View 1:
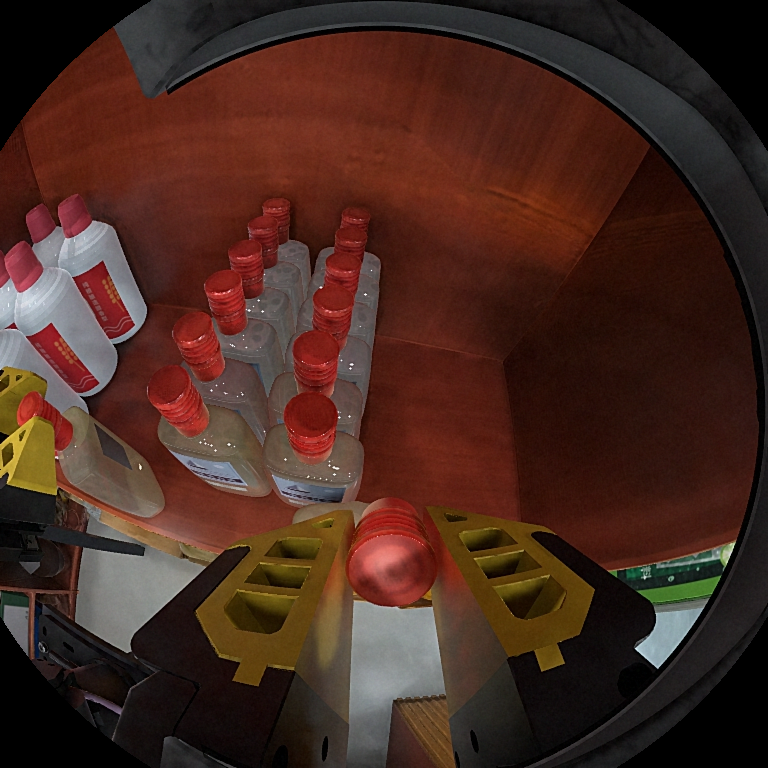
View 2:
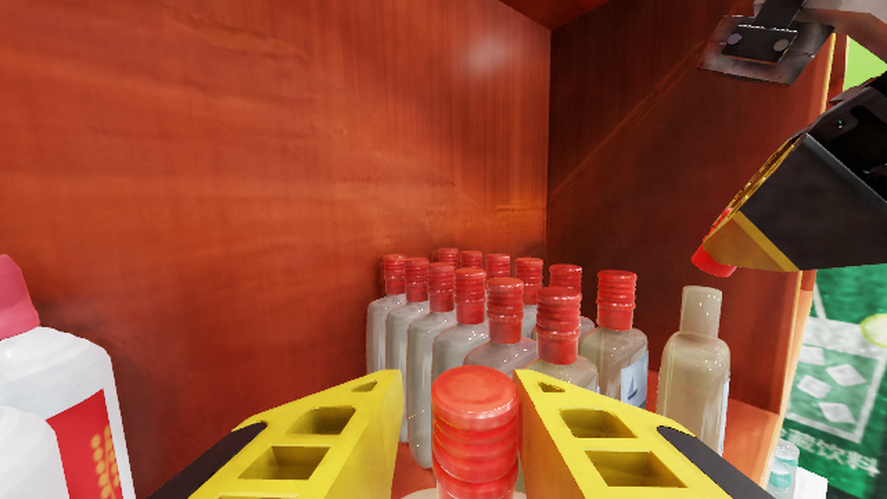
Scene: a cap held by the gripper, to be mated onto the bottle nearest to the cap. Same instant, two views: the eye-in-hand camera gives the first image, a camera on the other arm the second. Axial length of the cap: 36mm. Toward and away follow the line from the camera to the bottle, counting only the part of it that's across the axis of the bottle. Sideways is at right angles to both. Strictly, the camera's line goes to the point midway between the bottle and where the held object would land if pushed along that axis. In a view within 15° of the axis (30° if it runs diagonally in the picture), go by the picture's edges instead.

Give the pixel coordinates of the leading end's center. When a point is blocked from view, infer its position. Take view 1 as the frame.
[390, 524]
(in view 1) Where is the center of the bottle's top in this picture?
[356, 524]
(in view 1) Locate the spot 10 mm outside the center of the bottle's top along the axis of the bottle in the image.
[359, 521]
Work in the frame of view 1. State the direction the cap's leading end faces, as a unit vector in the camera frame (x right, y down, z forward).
[0.01, 0.12, 0.99]
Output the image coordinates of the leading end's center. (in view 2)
[709, 267]
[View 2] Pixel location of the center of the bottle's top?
[702, 289]
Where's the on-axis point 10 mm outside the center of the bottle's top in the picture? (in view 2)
[703, 273]
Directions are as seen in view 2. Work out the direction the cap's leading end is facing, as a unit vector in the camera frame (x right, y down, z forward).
[-0.14, 0.82, 0.55]
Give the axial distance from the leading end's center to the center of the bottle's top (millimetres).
13 mm
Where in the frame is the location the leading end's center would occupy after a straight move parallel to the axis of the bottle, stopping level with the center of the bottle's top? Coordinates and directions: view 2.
[707, 286]
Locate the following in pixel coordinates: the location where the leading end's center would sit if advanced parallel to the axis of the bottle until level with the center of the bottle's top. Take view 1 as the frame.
[383, 528]
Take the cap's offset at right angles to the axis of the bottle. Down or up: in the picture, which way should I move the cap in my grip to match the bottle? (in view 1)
up
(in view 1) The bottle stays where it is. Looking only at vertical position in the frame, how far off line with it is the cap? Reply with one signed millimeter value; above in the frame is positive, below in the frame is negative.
-1 mm
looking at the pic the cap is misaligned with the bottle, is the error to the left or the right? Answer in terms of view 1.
to the right
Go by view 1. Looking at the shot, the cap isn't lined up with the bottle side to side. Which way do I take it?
Left
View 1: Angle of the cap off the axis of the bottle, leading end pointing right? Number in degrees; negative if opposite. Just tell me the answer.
+10
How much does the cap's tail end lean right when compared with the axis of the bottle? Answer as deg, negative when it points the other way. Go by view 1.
-10
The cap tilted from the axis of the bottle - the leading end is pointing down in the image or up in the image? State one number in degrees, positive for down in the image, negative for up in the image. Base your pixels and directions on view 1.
-25
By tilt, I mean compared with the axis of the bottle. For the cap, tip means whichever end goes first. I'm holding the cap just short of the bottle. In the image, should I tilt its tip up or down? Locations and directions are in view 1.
Down
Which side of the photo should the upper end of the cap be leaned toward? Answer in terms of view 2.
The left.
